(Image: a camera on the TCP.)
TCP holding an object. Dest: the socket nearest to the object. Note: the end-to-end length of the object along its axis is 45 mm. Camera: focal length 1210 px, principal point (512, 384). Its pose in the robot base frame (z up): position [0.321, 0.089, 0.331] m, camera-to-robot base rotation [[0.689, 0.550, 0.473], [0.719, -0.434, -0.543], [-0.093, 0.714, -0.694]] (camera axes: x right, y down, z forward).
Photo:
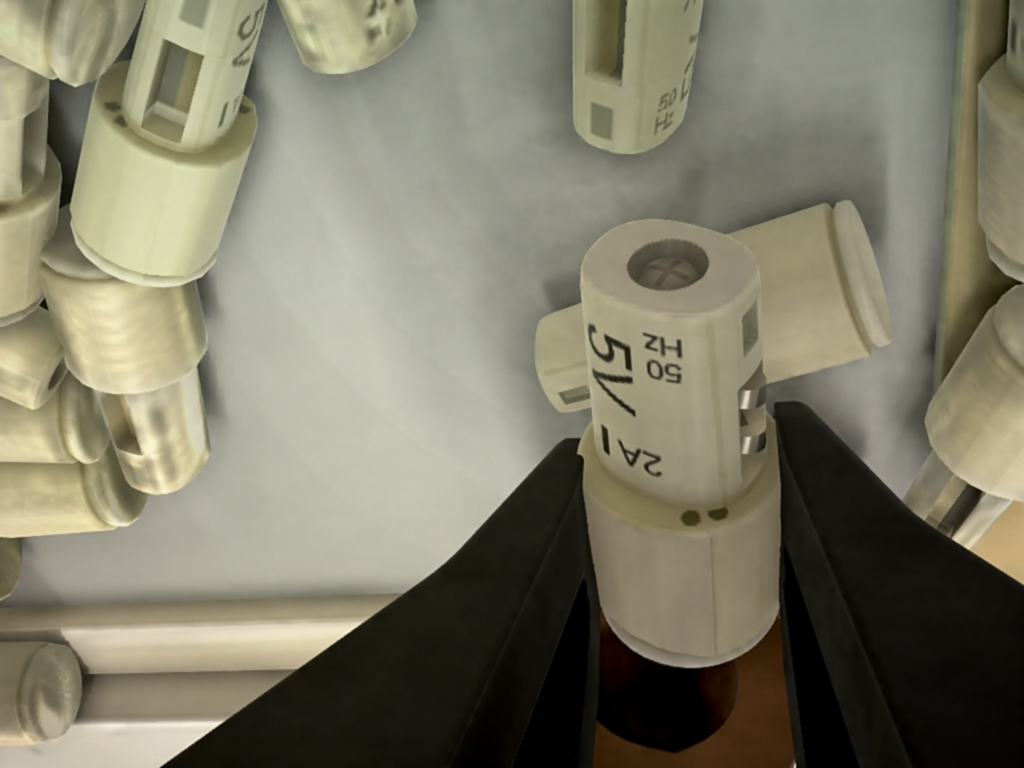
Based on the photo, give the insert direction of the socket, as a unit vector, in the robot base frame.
[0.73, -0.68, 0.00]
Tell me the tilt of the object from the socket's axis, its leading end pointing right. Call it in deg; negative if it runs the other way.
8
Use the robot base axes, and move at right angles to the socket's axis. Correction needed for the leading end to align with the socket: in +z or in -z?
-z
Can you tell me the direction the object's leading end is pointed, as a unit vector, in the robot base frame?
[0.81, -0.58, 0.03]
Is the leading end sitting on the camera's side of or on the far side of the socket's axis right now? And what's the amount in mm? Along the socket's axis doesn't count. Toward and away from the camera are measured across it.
10.6 mm to the camera's side
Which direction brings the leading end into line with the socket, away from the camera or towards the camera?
away
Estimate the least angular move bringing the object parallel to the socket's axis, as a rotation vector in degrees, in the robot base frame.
[1, 1, -7]
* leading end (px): (689, 595)
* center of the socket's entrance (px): (654, 676)
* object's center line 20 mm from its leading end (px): (681, 469)
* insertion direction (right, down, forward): [0.01, 0.70, 0.72]
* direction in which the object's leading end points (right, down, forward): [0.14, 0.72, 0.68]
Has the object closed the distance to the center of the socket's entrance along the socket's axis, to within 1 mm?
no
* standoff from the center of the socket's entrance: 35.0 mm
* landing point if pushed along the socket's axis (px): (664, 752)
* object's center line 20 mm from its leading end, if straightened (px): (709, 474)
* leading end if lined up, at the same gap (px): (676, 513)
